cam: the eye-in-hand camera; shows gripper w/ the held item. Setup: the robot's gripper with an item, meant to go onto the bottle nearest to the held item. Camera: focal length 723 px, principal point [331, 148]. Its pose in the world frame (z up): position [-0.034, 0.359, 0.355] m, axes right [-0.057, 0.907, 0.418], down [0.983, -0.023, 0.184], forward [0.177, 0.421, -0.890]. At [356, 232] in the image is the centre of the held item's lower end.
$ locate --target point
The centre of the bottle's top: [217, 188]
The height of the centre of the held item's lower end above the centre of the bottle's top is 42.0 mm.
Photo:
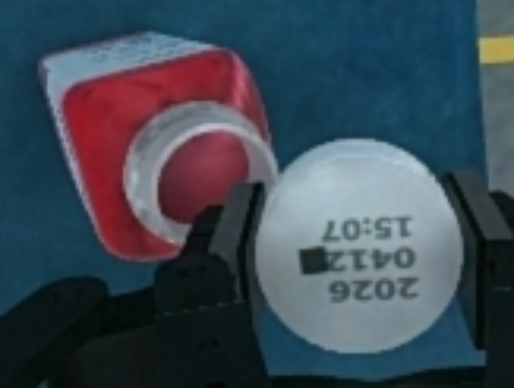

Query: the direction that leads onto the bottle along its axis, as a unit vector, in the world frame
[0.00, 0.00, -1.00]

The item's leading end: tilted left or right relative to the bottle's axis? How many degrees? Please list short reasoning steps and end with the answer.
Leading end at [356, 232]
10 mm back along its center line: [357, 246]
If it were straight, that would be at [378, 247]
The difference has a component of 18.9 px left
At about 4.54 px/mm, that's 18.9 / 4.54 = 4.2 mm
Its rear end leans asin(4.2 / 10) = 25° that way, so its leading end points right
=> right, 25°

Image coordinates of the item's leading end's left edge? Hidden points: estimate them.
[260, 234]

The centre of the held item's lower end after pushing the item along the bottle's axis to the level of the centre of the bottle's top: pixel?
[284, 186]
